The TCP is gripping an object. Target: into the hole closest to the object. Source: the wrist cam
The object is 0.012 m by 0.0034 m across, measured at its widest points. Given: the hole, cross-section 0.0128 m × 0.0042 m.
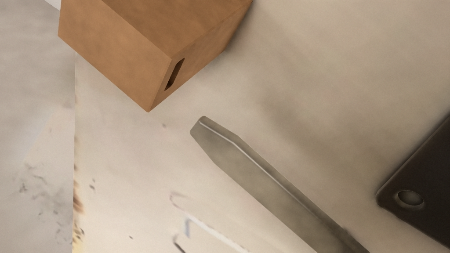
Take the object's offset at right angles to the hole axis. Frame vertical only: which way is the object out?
Toward the bottom
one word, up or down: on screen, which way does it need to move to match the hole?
up
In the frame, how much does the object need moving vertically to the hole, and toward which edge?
6.3 mm, toward the top edge
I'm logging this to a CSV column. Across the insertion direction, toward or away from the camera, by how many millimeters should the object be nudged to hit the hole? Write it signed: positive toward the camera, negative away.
-3.1
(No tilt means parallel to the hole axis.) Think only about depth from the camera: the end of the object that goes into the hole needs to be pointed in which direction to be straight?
Away from the camera
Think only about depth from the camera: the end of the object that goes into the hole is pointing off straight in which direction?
Toward the camera
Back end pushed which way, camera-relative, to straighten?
Toward the camera.
